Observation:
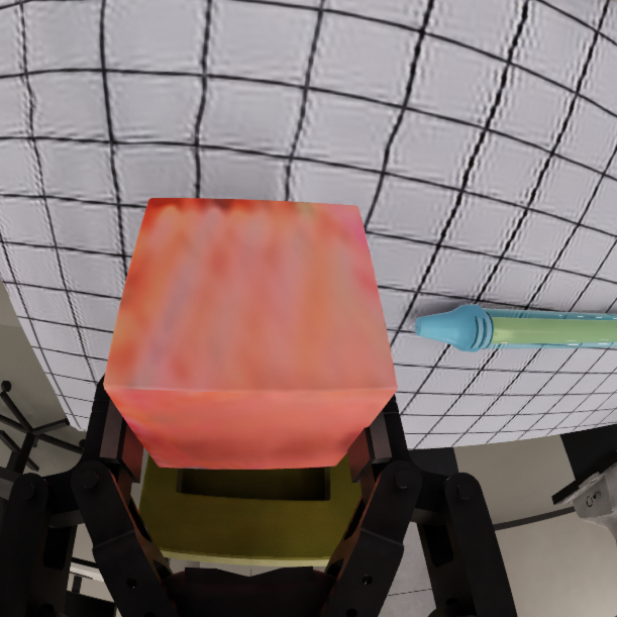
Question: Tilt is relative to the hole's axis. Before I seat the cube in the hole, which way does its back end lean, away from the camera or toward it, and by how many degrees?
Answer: Toward the camera, by 7 degrees.
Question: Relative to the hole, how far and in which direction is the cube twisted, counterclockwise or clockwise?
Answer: It's twisted 4° counterclockwise.
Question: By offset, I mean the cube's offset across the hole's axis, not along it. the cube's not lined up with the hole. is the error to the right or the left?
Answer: to the left
